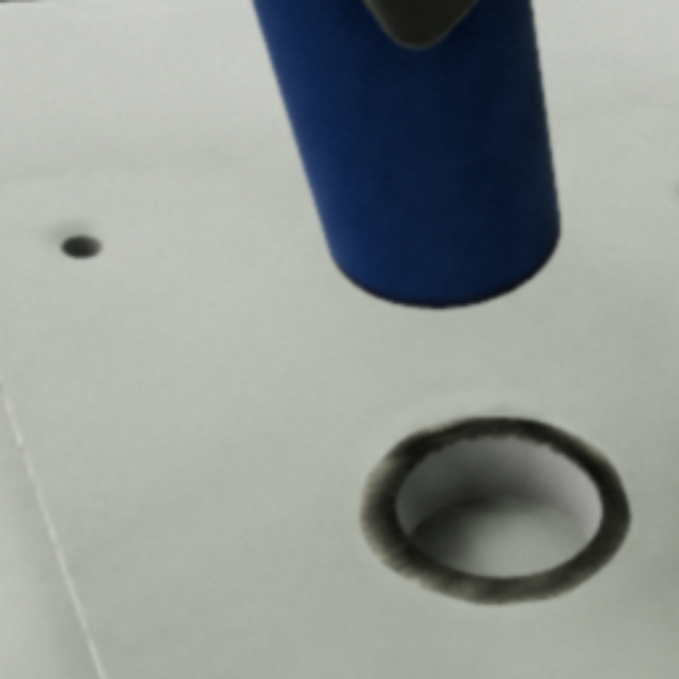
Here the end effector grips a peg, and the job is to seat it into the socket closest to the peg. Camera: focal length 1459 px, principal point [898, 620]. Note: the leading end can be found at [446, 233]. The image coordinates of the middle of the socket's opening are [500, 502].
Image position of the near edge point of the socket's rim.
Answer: [502, 577]
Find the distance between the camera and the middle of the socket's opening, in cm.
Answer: 13.1 cm
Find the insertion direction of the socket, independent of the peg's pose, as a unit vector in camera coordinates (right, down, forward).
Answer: [-0.21, 0.64, 0.74]
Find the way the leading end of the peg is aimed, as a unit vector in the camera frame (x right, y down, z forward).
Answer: [-0.09, 0.55, 0.83]
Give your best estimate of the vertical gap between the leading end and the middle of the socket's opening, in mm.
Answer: 30
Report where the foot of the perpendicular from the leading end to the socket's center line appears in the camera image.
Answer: [504, 212]
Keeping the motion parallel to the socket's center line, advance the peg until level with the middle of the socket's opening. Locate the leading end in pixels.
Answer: [453, 525]
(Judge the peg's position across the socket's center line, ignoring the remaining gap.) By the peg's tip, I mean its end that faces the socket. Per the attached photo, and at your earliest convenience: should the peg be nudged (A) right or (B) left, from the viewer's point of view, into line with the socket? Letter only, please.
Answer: A
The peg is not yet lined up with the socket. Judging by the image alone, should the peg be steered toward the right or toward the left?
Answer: Toward the right
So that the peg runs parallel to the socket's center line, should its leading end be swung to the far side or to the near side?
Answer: Near side
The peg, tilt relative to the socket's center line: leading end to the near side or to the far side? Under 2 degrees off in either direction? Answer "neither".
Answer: Far side
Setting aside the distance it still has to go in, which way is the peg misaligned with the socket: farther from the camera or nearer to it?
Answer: Nearer
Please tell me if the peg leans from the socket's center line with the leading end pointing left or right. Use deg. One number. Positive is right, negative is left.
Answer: 8
